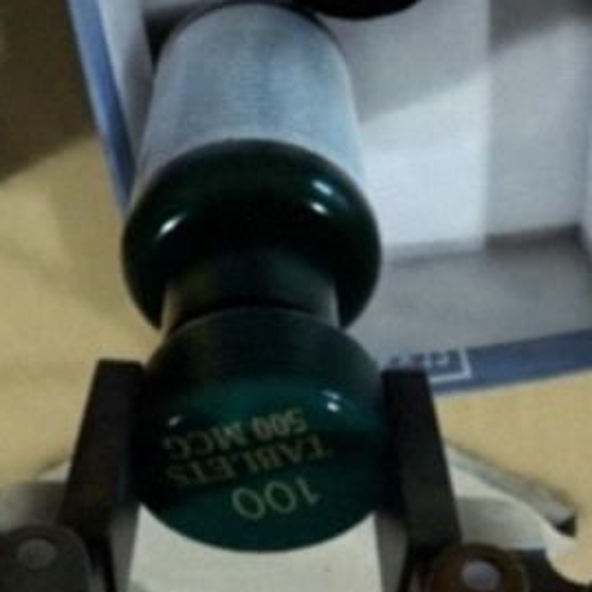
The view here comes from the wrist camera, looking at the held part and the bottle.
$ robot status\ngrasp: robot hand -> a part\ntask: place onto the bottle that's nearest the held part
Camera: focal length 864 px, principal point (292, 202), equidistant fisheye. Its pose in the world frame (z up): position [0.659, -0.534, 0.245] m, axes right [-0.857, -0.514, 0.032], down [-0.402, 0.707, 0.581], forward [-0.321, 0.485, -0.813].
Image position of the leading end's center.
(260, 399)
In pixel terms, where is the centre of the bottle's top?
(250, 364)
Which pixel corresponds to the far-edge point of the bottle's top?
(250, 423)
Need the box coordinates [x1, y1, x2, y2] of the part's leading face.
[139, 304, 382, 476]
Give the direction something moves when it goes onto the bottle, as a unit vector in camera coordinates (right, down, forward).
[-0.03, -0.58, 0.81]
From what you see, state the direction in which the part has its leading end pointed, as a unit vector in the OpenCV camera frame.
[-0.03, -0.53, 0.85]
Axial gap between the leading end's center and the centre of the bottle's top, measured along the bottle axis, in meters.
0.008 m
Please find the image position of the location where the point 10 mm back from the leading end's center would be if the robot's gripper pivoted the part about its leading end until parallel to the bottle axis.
(261, 447)
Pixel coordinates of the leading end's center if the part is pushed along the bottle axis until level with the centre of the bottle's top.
(260, 363)
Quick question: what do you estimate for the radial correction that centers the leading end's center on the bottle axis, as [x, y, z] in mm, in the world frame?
[1.3, 1.1, 0.0]
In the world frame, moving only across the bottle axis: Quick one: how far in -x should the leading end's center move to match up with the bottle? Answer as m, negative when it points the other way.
-0.001
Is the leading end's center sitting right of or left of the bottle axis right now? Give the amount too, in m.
0.002 m right
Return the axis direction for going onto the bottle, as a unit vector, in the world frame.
[0.00, 0.00, -1.00]
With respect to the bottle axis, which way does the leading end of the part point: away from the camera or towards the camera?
away
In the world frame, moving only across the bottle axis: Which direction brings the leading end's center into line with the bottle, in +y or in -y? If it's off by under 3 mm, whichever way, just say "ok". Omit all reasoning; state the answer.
ok
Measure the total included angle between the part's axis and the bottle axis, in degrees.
4
